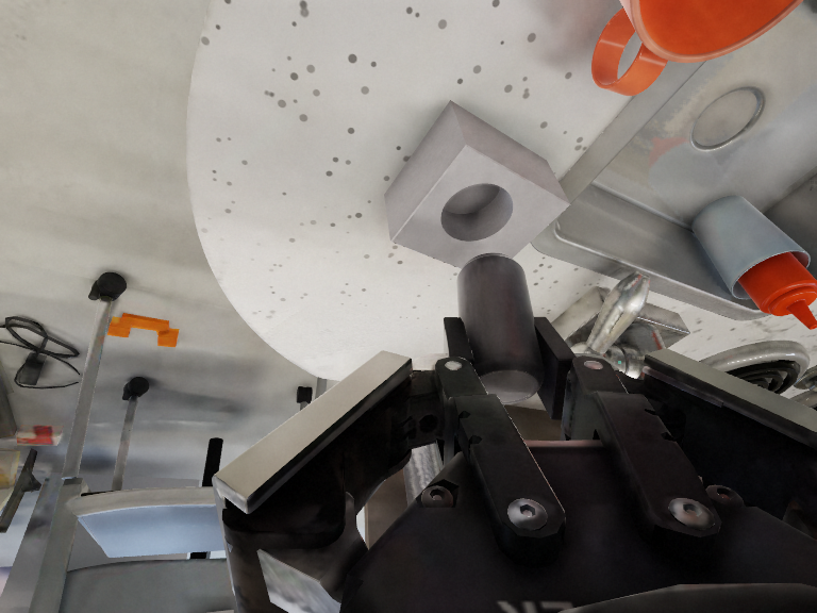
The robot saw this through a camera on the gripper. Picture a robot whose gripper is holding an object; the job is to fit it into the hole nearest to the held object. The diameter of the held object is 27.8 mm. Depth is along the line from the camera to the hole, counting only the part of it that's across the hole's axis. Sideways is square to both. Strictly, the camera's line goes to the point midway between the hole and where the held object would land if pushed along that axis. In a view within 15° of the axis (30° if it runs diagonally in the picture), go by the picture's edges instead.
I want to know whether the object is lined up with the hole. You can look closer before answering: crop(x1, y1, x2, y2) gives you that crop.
crop(360, 80, 710, 430)
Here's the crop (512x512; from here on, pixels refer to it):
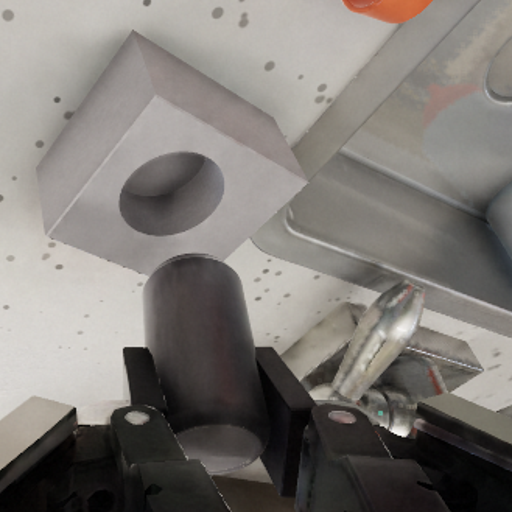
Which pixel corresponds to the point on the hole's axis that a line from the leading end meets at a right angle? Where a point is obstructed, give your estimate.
(188,247)
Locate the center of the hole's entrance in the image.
(171,196)
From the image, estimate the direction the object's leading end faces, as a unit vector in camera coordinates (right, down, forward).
[0.03, -0.75, 0.66]
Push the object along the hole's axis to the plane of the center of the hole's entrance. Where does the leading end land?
(174,233)
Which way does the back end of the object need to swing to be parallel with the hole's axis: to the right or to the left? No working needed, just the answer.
right
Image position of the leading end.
(190,284)
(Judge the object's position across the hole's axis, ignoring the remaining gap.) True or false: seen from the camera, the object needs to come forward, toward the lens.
True
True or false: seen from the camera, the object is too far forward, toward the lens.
False
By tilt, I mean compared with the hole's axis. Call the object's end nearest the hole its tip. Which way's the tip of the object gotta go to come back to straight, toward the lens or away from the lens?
Toward
